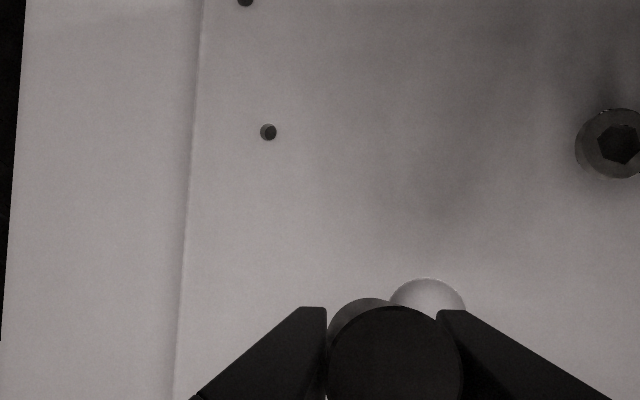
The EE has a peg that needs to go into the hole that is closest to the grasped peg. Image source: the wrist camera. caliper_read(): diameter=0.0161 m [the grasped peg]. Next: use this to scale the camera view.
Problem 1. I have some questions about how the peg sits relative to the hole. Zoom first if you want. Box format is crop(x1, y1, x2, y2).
crop(220, 40, 580, 400)
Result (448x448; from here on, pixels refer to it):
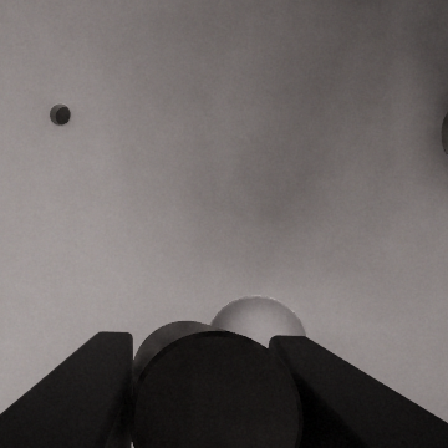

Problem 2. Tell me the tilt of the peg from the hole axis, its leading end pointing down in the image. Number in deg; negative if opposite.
+6

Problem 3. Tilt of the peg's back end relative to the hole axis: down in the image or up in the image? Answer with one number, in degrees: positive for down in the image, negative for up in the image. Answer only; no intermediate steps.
-6

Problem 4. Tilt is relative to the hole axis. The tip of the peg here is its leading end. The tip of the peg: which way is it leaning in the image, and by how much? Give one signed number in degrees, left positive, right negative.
9°

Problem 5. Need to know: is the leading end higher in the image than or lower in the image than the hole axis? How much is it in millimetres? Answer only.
Lower, 0.8 mm

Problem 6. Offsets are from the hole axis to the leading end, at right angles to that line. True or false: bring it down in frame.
False
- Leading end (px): (186, 376)
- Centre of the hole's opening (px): (256, 346)
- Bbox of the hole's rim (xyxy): [206, 296, 307, 397]
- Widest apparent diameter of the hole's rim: 103 px
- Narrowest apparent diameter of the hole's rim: 99 px
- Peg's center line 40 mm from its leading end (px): (208, 407)
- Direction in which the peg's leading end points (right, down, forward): [0.01, 0.11, 0.99]
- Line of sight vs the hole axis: 9°

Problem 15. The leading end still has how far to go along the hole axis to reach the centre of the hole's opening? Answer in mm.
Can't tell exactly when looking along the axis: roughly 21 to 38 mm. A side view would settle it.
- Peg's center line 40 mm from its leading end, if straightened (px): (147, 447)
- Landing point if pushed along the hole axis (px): (201, 349)
